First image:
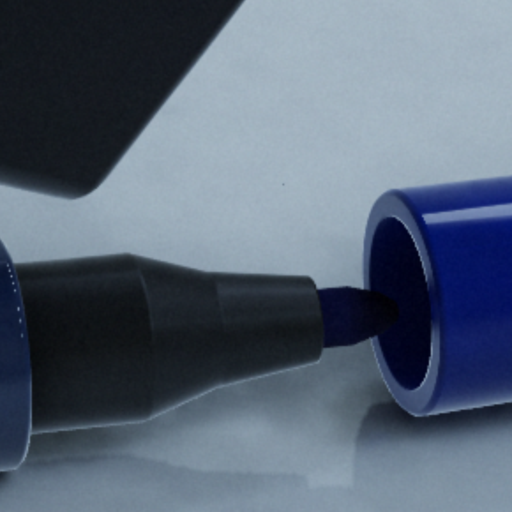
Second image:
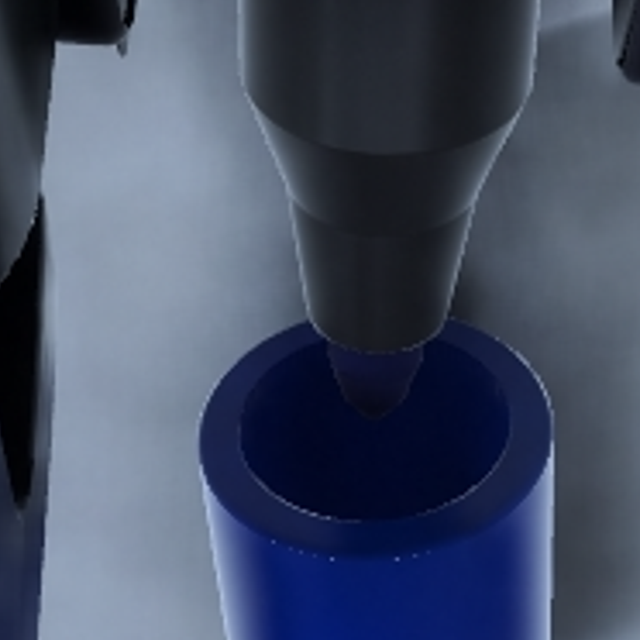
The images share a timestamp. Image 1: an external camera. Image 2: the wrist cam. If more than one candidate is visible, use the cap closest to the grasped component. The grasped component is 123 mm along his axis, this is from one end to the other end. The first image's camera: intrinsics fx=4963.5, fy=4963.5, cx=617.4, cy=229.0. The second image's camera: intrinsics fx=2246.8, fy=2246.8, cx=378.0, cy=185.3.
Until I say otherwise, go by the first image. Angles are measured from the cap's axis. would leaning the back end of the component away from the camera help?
no
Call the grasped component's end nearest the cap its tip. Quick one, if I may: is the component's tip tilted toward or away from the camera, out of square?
Toward
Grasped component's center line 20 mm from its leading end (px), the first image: (147, 335)
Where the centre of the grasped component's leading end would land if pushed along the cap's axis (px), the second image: (373, 413)
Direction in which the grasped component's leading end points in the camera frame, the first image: [0.95, -0.09, 0.31]
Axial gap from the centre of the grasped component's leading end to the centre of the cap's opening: 0.1 mm
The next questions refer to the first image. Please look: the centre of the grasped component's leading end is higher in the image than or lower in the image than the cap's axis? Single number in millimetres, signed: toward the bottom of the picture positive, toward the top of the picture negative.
0.6
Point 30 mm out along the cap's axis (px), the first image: (27, 354)
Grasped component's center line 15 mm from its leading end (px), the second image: (382, 174)
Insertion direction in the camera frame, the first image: [0.92, -0.12, 0.37]
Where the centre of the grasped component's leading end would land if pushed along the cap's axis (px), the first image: (400, 310)
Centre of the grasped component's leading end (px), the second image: (373, 411)
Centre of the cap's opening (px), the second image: (374, 421)
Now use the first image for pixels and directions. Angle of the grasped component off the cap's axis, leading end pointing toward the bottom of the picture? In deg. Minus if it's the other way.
2
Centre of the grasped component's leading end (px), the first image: (399, 310)
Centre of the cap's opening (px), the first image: (400, 303)
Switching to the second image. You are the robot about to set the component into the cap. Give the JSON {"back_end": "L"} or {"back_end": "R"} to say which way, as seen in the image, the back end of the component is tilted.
{"back_end": "R"}
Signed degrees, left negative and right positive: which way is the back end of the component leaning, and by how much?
+5°
